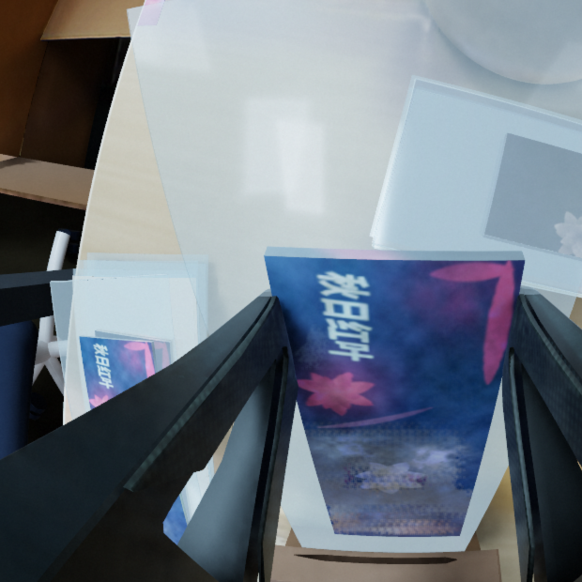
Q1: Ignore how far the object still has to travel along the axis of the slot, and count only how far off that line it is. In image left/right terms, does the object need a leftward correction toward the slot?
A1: Yes
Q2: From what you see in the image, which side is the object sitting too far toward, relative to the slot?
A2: The right
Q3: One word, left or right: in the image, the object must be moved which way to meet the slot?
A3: left
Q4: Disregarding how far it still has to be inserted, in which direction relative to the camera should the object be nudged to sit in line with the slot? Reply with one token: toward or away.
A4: toward
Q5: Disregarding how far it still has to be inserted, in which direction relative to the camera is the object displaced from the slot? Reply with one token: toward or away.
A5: away
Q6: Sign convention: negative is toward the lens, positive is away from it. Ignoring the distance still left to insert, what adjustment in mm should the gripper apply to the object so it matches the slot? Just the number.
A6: -1.7
